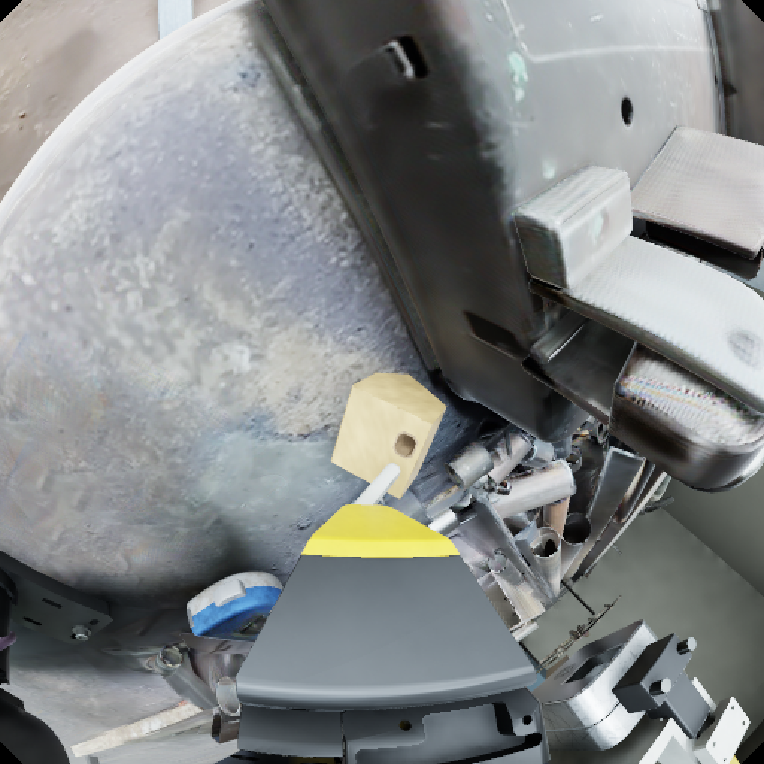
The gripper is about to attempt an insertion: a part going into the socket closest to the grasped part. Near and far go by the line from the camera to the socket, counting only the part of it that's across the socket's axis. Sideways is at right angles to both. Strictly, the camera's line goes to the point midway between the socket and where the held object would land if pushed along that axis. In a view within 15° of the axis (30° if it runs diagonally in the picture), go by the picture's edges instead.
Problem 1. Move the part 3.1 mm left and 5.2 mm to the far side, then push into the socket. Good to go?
Not yet. Swing the part's tail end 17° to the near side, pivoting on its leading end. Then make that move, and push it straight in.
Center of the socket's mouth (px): (405, 445)
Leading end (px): (395, 468)
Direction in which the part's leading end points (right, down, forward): [0.53, -0.46, 0.71]
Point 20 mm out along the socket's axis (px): (387, 465)
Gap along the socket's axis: 25.0 mm
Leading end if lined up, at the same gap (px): (381, 471)
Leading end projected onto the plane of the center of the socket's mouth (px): (417, 442)
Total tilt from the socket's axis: 17°
